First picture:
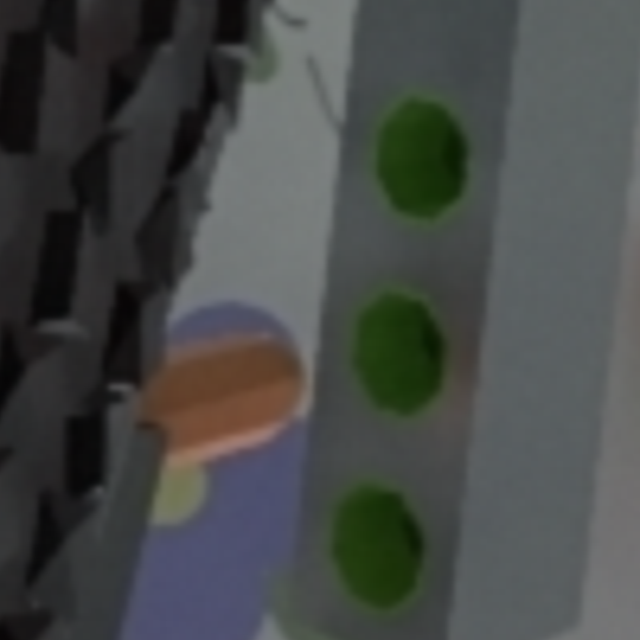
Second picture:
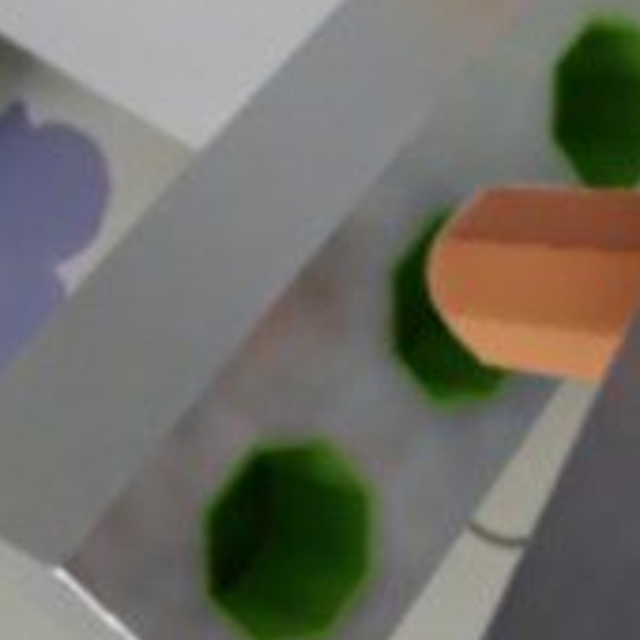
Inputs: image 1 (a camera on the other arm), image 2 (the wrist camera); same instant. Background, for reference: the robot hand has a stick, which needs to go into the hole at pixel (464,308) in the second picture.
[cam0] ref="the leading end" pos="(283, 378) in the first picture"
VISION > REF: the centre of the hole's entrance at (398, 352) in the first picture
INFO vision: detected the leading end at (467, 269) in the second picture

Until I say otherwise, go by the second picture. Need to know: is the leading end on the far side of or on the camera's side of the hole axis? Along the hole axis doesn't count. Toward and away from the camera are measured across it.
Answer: Camera's side

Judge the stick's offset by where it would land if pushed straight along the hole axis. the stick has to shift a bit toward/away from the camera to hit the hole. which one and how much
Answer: away, 13.0 mm

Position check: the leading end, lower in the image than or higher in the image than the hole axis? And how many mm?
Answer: Higher, 4.1 mm
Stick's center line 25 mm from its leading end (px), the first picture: (167, 408)
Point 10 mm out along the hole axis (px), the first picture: (357, 364)
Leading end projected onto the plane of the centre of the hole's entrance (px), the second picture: (378, 259)
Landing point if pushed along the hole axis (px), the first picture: (342, 362)
